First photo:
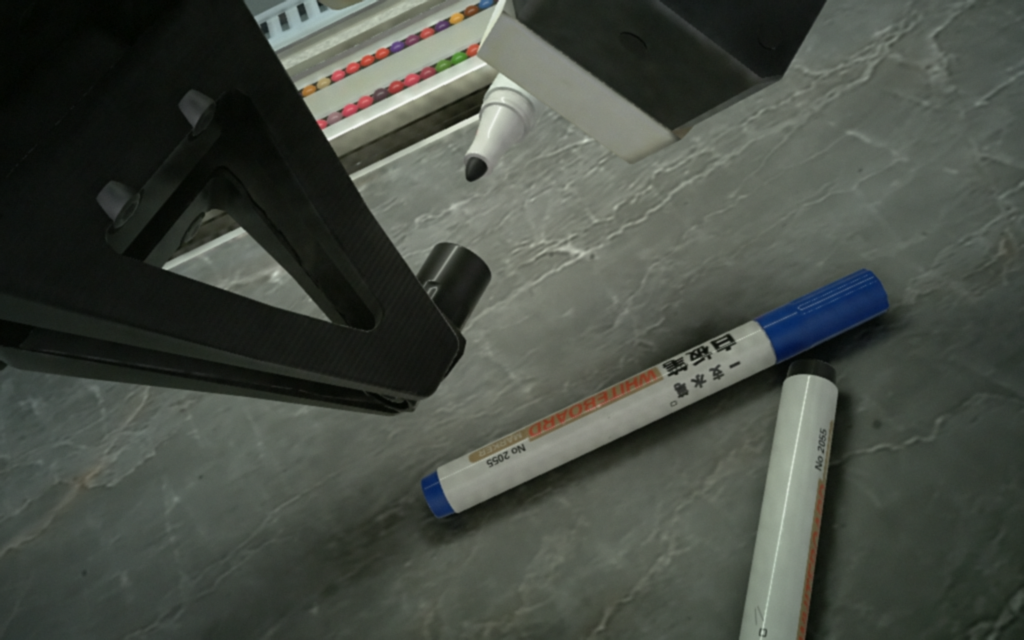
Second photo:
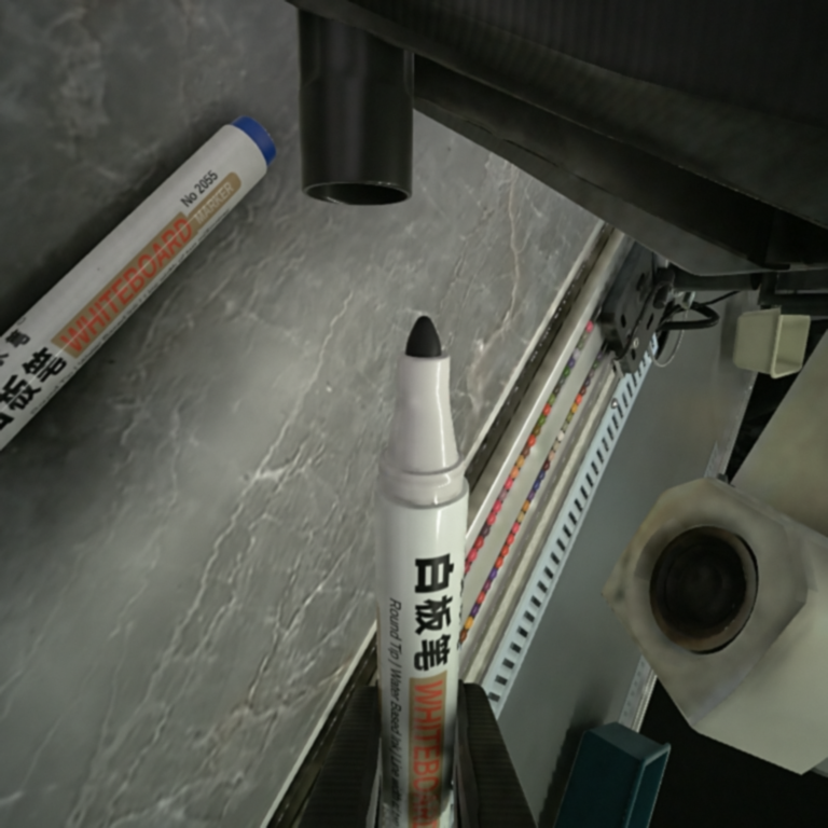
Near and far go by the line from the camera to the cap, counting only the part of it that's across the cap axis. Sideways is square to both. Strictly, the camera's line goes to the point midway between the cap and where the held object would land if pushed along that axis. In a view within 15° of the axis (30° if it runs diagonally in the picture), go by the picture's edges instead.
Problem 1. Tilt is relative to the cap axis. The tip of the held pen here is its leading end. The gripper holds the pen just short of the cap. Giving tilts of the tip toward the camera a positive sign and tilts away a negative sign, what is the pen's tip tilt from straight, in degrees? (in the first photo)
+5.9°
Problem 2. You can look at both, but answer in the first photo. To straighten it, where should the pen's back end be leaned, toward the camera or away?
It should be leaned toward the camera.
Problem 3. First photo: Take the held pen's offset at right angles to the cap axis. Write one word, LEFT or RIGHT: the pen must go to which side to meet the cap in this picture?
RIGHT
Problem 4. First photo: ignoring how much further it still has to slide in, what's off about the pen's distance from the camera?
it's too close
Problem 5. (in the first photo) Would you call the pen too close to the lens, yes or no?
Yes
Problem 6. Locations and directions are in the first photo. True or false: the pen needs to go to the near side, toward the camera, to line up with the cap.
False
